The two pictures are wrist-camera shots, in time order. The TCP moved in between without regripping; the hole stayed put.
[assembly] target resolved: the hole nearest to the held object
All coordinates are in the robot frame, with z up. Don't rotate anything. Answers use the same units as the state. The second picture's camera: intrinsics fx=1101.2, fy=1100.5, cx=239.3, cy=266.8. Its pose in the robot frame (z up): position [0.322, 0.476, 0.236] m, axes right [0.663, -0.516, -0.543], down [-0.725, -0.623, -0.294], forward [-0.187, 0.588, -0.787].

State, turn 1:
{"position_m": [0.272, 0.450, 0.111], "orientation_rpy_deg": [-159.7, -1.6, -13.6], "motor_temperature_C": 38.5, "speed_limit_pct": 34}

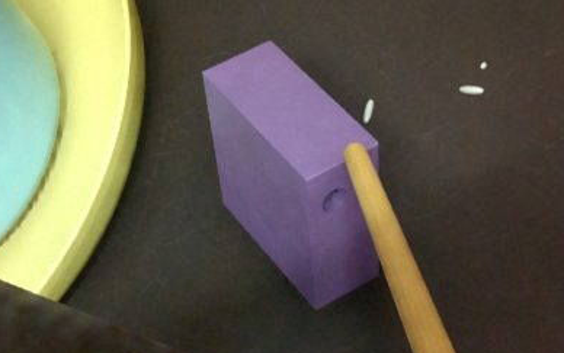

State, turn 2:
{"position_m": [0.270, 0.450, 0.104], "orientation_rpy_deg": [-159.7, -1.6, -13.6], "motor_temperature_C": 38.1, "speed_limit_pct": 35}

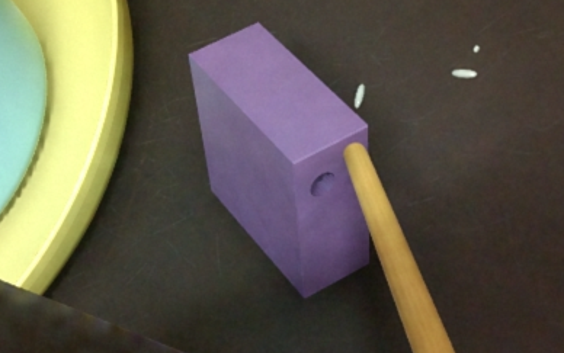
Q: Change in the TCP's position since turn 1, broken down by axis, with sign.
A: [-0.002, 0.000, -0.007]
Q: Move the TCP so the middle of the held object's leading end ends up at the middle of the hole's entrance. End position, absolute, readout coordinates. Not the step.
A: [0.260, 0.451, 0.102]
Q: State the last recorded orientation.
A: [-159.7, -1.6, -13.6]
